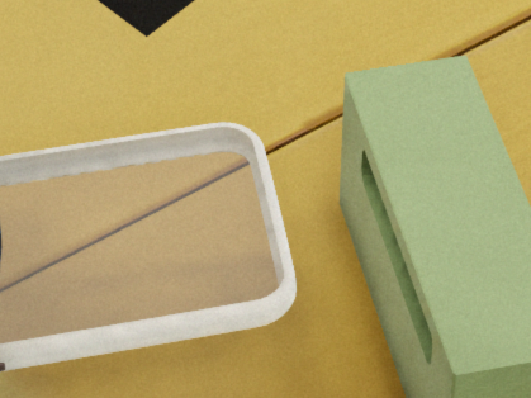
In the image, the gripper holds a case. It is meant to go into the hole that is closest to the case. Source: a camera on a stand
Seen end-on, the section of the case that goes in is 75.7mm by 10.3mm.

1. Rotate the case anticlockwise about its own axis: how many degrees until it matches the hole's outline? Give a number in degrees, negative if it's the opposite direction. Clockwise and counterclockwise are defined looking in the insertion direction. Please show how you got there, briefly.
Across its leading end, its midline runs from [262, 140] to [299, 291]
Matched to the hole, that would run from [262, 140] to [299, 292]
So it's rolled about 0°
=> 0

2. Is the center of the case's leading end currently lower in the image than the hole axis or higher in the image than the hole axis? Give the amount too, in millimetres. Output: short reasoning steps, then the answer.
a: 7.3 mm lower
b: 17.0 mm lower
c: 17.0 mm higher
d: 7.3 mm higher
Leading end at [280, 213], hole at [395, 254]
Gap along the axis ≈ 33.9 mm
Pushed straight in, it lands at [394, 195]
Its miss has a component of 58.4 px toward the top of the picture
Scale that way ≈ 3.43 px/mm
Offset = 58.4 / 3.43 = 17.0 mm
=> c

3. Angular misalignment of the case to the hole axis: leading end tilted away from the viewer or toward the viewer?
toward

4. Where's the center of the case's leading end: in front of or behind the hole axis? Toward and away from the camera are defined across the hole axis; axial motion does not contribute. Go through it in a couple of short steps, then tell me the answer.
Leading end at [280, 213], hole at [395, 254]
Gap along the axis ≈ 33.9 mm
Pushed straight in, it lands at [394, 195]
Its miss has a component of 8.8 px toward the viewer
Scale that way ≈ 0.72 px/mm
Offset = 8.8 / 0.72 = 12.2 mm
=> in front

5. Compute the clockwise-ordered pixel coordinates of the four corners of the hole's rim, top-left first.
[362, 145], [433, 339], [430, 371], [361, 177]

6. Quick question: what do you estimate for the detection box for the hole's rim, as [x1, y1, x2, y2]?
[361, 145, 433, 371]

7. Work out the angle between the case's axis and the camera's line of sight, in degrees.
85

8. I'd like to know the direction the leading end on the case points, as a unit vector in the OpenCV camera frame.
[0.98, -0.16, 0.13]

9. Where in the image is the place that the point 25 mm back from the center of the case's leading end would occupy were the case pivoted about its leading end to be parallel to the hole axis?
[194, 227]
